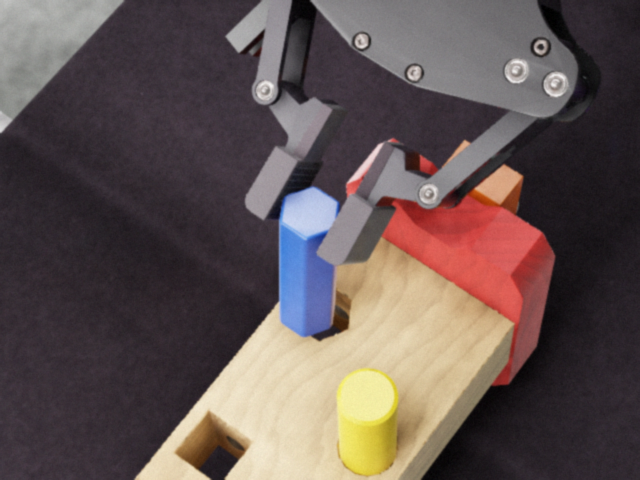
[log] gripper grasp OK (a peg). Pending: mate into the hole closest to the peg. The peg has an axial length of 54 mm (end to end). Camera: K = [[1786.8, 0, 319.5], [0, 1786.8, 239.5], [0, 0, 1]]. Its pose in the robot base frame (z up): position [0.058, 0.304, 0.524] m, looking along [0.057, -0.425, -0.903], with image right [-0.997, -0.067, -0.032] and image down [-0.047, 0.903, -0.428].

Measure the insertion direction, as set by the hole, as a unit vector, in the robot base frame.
[0.00, 0.00, -1.00]
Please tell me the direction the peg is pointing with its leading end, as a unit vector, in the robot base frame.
[0.04, 0.10, -0.99]
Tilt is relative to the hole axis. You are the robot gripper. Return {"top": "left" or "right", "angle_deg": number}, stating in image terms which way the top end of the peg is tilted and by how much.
{"top": "right", "angle_deg": 3}
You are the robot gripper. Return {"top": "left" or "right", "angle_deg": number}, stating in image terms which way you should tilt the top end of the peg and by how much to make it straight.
{"top": "left", "angle_deg": 3}
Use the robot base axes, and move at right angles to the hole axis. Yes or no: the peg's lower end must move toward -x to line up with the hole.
Yes
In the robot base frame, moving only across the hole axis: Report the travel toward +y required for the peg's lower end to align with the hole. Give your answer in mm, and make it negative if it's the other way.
-2
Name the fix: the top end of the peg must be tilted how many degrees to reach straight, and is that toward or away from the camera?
5 degrees toward the camera
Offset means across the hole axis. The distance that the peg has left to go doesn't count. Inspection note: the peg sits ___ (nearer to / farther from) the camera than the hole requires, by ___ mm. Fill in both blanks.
Nearer to, 1 mm
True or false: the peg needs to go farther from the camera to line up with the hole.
True
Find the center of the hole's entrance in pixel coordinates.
(322, 311)
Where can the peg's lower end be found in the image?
(307, 312)
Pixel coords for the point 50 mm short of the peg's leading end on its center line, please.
(309, 219)
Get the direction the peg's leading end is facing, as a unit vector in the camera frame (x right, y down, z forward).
[-0.02, 0.52, 0.86]
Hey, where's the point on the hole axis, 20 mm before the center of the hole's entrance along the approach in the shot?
(320, 282)
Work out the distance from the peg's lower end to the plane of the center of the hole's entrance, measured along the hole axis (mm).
2 mm
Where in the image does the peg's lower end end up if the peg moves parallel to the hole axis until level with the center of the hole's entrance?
(307, 315)
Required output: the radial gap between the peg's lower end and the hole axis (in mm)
4 mm
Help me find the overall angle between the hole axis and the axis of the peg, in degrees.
6°
